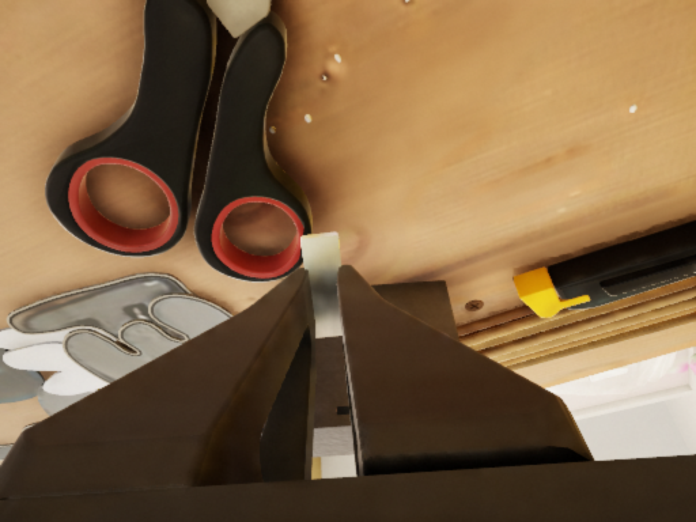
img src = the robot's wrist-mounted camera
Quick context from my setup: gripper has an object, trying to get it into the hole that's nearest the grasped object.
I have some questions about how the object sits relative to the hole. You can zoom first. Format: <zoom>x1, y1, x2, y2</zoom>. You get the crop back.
<zoom>200, 230, 480, 510</zoom>
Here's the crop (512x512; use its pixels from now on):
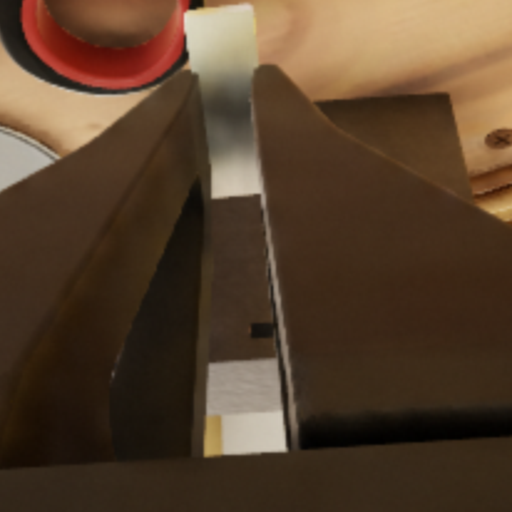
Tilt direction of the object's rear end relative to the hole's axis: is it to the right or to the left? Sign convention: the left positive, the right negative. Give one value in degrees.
1
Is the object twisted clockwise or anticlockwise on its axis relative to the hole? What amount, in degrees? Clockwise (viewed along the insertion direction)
clockwise, 1°
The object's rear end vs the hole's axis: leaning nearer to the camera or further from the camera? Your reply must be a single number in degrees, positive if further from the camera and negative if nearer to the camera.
14
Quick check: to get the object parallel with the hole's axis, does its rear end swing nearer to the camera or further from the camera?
nearer
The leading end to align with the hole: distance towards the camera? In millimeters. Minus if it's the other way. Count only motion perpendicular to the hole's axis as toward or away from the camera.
7.9
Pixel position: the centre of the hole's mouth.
x=280, y=329
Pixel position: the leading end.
x=240, y=192
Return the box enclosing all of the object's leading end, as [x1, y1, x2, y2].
[209, 186, 271, 199]
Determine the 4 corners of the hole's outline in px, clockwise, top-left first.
x=249, y=323, x=310, y=319, x=312, y=334, x=250, y=338
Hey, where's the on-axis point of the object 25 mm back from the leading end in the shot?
x=220, y=42
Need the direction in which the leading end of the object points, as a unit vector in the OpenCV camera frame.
[0.08, 0.81, 0.58]
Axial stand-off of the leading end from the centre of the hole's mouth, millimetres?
26.7 mm
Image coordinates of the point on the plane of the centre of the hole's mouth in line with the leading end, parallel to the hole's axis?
x=250, y=284
